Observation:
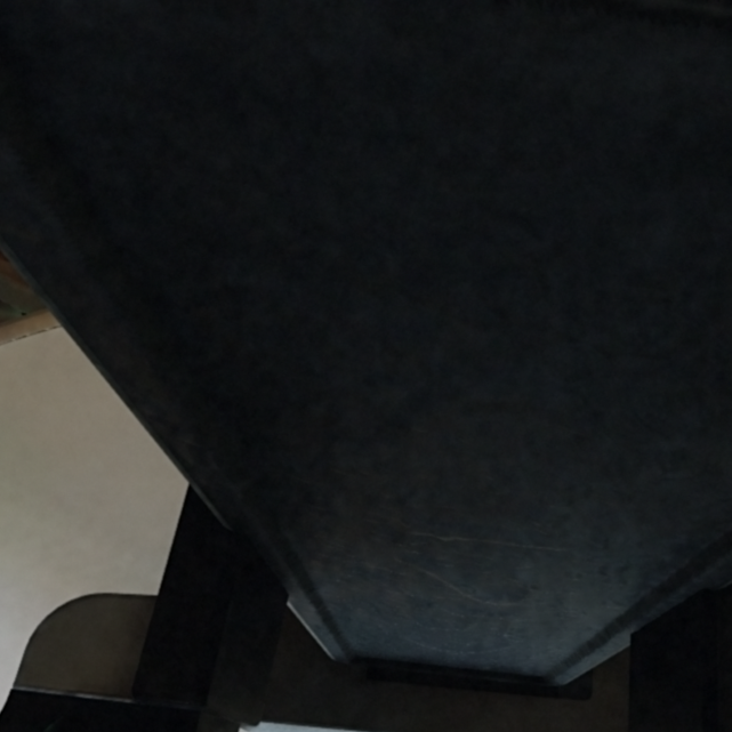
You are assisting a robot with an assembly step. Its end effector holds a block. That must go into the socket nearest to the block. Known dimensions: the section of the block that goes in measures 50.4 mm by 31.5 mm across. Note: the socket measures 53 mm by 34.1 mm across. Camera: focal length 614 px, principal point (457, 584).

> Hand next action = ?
Swing the block's rear end 4° away from the viewer, pivoting on its leading end. Move the block 5 mm to the right. Then guide it straight in.
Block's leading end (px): (455, 608)
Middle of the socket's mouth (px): (477, 615)
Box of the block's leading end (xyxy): [340, 532, 561, 688]
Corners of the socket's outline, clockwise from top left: (371, 534), (593, 558), (592, 702), (349, 677)
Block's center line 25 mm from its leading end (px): (461, 574)
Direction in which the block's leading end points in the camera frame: [-0.06, 0.29, 0.96]
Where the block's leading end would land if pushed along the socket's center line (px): (454, 609)
